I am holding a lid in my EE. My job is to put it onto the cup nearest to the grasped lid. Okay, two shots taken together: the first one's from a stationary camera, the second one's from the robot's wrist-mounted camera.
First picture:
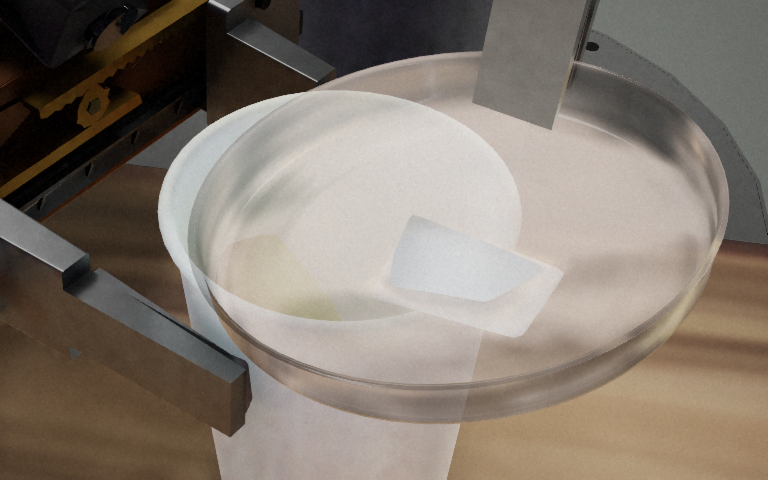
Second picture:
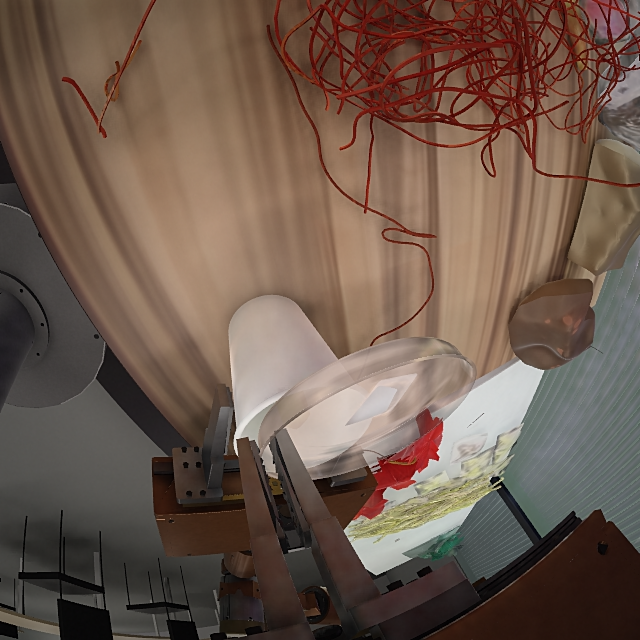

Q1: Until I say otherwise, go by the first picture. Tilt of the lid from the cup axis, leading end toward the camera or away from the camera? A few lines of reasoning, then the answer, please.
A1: Leading end at (458, 246)
10 mm back along its center line: (453, 201)
If it were straight, that would be at (463, 204)
The difference has a component of 2.1 px away from the camera
At about 3.89 px/mm, that's 2.1 / 3.89 = 0.5 mm
Its back end leans asin(0.5 / 10) = 3° that way, so its leading end points toward the camera
Answer: toward
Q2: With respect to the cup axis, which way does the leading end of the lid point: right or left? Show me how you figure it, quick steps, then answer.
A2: Leading end at (458, 246)
10 mm back along its center line: (453, 201)
If it were straight, that would be at (463, 204)
The difference has a component of 9.5 px left
At about 5.88 px/mm, that's 9.5 / 5.88 = 1.6 mm
Its back end leans asin(1.6 / 10) = 9° that way, so its leading end points right
Answer: right
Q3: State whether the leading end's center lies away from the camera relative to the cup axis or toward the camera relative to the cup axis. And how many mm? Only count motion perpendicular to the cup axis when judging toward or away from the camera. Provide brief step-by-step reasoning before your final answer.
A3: The first picture: leading end at (458, 246), cup at (341, 197)
The second picture: leading end at (363, 409), cup at (307, 435)
Let g be the gap along the axis, d the offset away from the first picture's camera, and s the offset to the right in the first picture
s ≈ 22.2 mm
In the first picture it looks -8.0 mm out along the axis: 0.75 g + 0.66 d - 0.03 s = -8.0
In the second picture it looks 24.6 mm across the axis (right is positive): -0.99 d - 0.1 s = 24.6
Solving: g = 14.1 mm, d = -27.1 mm
Answer: toward, 27.1 mm
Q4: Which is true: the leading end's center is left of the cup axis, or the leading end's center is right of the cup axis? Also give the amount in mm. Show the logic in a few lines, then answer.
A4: Leading end at (458, 246), cup at (341, 197)
Gap along the axis ≈ 14.1 mm
Pushed straight on, it lands at (452, 303)
Its miss has a component of 118.0 px right
Scale that way ≈ 5.33 px/mm
Offset = 118.0 / 5.33 = 22.1 mm
Answer: right, 22.1 mm
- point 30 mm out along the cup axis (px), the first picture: (344, 72)
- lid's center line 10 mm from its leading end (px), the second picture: (373, 430)
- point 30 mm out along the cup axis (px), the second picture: (330, 488)
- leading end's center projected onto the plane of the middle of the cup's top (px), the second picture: (350, 385)
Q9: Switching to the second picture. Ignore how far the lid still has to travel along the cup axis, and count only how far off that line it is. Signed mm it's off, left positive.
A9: -26.9 mm
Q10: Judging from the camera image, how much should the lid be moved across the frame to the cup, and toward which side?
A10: 26.9 mm toward the left
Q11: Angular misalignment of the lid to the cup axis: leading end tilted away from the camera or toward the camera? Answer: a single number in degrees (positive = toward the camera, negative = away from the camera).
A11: +9
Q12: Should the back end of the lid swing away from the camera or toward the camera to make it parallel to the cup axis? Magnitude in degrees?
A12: toward, 9°
